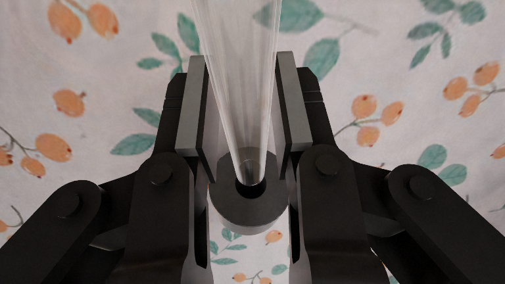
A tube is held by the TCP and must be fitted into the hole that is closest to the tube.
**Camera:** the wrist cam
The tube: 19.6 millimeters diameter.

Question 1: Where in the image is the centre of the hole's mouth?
(250, 183)
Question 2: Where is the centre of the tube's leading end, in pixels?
(250, 172)
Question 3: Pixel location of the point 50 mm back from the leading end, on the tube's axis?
(247, 143)
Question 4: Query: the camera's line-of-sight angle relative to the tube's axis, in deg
17°
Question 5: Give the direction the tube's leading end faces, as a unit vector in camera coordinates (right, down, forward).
[0.02, 0.41, 0.91]
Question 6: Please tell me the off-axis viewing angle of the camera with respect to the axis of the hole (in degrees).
19°
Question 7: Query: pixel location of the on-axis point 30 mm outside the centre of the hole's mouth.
(253, 166)
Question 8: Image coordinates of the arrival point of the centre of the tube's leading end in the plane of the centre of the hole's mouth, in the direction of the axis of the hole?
(250, 173)
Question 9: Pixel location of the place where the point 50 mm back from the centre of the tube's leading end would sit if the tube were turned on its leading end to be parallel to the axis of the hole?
(255, 136)
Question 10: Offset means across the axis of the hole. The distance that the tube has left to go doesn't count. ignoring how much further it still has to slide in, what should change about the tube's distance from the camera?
make it closer
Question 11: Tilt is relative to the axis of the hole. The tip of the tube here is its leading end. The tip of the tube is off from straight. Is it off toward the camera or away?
away
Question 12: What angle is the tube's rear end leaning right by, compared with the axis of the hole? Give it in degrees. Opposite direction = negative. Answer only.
-4
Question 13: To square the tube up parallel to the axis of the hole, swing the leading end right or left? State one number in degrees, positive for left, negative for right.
+4
